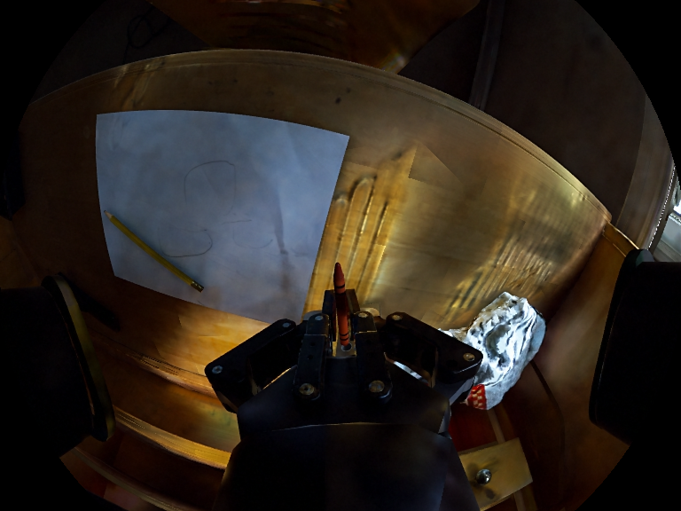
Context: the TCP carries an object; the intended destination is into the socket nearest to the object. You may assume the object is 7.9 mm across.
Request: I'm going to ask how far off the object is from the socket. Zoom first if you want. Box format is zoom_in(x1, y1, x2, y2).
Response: zoom_in(290, 300, 390, 400)
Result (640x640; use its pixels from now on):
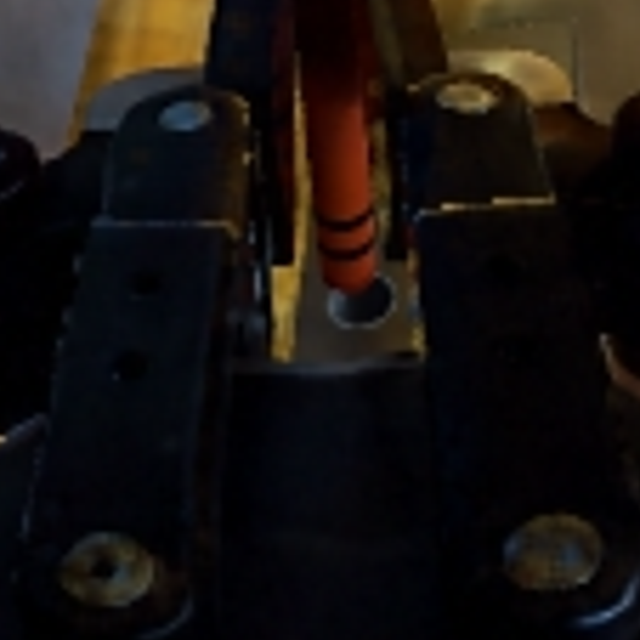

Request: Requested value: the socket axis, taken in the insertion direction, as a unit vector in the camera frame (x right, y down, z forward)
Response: [0.21, 0.84, 0.50]

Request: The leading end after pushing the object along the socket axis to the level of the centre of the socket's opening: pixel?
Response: (360, 310)

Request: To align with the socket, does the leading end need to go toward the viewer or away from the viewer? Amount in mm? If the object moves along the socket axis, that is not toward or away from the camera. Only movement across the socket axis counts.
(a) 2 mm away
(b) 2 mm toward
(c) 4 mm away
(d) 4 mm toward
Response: a

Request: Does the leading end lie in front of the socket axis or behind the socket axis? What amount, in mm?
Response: 2 mm in front

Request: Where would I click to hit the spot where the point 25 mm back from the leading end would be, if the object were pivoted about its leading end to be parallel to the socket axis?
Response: (308, 158)

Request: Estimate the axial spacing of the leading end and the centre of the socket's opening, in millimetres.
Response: 9

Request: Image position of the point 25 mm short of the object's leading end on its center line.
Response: (337, 157)

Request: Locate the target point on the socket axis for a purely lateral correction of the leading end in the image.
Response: (349, 263)

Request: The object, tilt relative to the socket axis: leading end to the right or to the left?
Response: left

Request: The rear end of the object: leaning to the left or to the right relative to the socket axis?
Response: right

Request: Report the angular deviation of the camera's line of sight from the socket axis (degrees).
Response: 38.7

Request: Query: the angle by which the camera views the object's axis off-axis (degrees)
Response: 37.6

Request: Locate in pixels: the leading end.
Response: (348, 274)

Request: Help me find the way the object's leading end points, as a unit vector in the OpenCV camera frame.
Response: [0.06, 0.85, 0.52]

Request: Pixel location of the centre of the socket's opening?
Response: (362, 300)

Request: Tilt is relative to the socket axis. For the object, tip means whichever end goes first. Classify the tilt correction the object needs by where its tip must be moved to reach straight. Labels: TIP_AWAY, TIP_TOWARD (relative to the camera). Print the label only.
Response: TIP_TOWARD

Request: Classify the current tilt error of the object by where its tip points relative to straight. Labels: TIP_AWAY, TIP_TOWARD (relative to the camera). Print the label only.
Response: TIP_AWAY
